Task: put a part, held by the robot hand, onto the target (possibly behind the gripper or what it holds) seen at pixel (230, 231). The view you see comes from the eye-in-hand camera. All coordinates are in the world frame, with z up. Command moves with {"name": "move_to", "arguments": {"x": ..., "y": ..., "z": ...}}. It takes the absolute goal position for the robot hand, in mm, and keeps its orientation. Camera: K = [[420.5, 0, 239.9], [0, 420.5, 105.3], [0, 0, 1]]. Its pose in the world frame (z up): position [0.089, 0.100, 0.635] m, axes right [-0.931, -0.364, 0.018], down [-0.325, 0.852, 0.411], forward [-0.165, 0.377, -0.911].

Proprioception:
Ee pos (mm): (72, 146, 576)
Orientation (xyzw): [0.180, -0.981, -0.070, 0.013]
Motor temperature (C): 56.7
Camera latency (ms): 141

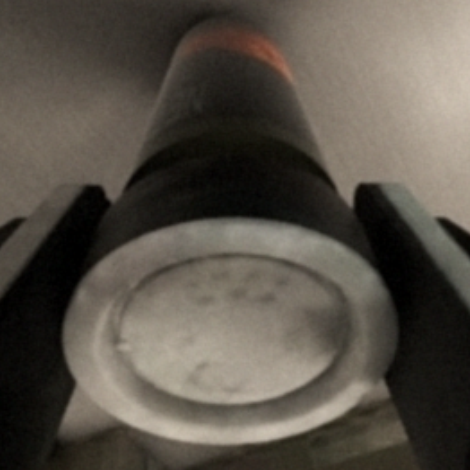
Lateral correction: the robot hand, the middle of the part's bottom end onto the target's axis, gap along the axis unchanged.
{"name": "move_to", "arguments": {"x": 71, "y": 149, "z": 576}}

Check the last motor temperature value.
56.7 C

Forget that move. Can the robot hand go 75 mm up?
{"name": "move_to", "arguments": {"x": 72, "y": 146, "z": 651}}
